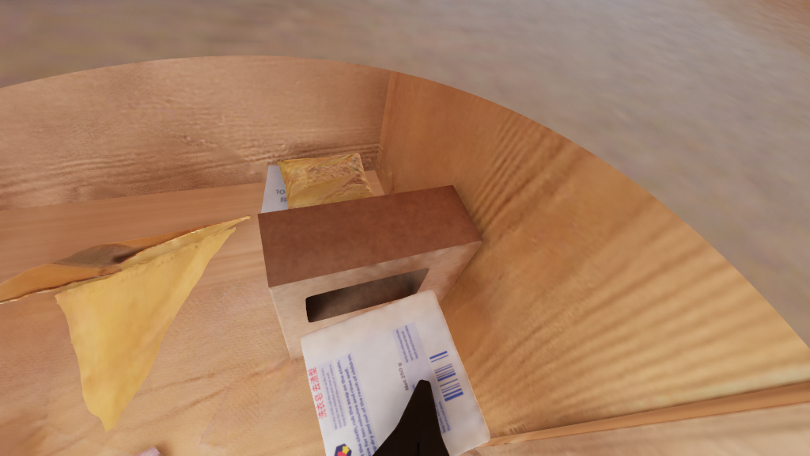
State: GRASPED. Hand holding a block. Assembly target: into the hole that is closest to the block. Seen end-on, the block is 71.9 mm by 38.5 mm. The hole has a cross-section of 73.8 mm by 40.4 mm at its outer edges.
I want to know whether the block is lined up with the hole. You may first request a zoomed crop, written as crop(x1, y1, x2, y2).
crop(250, 210, 490, 450)
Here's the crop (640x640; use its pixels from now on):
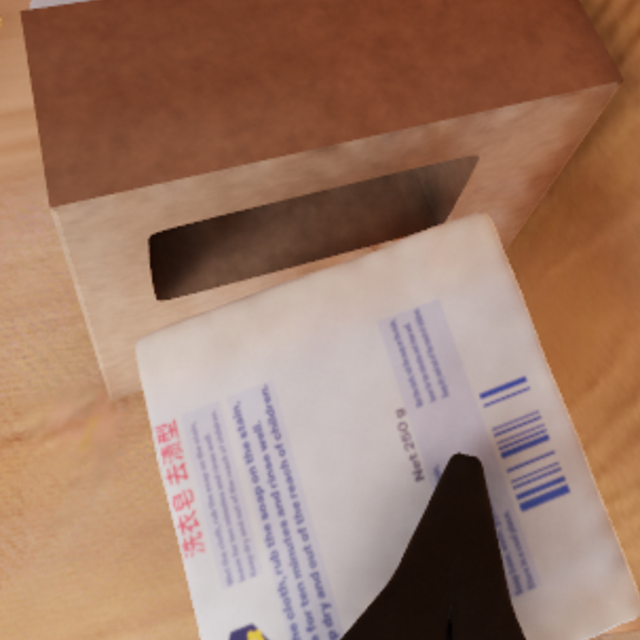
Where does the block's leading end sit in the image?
[321, 281]
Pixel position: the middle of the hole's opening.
[316, 229]
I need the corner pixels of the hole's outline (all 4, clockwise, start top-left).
[146, 232], [483, 151], [444, 226], [154, 304]
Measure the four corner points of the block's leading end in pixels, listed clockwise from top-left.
[129, 335], [481, 202], [473, 238], [182, 349]
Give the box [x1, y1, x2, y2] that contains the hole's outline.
[146, 151, 483, 304]
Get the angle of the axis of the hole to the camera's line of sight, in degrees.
68.8°
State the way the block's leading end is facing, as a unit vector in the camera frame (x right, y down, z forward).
[-0.35, -0.86, 0.37]
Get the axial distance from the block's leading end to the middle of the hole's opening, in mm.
15.7 mm
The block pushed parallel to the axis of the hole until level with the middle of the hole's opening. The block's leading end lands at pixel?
[300, 213]
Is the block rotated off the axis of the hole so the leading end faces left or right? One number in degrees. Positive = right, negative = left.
-0.7
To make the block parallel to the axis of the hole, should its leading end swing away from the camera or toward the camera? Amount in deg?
Away, 8.3°
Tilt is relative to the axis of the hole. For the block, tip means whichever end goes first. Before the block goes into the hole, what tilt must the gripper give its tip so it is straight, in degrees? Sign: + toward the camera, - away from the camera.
-8.3°
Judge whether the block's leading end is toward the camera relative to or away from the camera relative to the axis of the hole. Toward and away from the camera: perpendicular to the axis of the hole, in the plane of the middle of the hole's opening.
Toward
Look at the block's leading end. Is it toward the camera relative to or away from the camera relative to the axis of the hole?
Toward
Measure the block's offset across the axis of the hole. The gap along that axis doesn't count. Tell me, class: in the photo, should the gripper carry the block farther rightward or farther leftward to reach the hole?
It should carry it farther rightward.
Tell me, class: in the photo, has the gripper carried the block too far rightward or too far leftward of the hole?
It has carried it too far leftward.
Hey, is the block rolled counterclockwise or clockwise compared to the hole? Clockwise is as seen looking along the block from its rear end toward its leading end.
Counterclockwise
